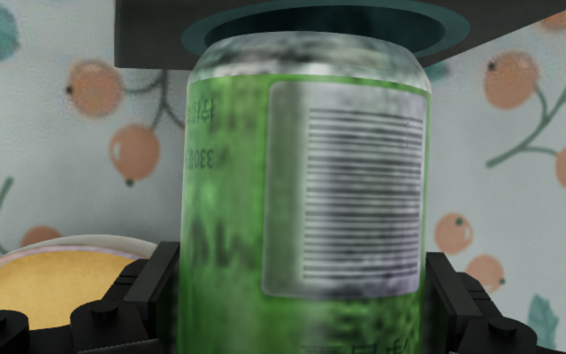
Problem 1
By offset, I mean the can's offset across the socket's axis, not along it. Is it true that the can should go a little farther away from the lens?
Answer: Yes

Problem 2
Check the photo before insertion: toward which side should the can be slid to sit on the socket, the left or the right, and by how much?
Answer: The right, 3.3 mm

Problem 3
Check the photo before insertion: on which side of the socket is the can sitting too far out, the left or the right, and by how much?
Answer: The left, 3.3 mm

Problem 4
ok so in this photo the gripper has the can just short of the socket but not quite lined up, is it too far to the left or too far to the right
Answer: too far to the left

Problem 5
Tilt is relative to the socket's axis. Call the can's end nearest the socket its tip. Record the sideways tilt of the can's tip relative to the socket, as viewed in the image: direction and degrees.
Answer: Right, 4°

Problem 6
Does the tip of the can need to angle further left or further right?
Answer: Further left

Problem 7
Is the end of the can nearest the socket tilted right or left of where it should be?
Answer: right
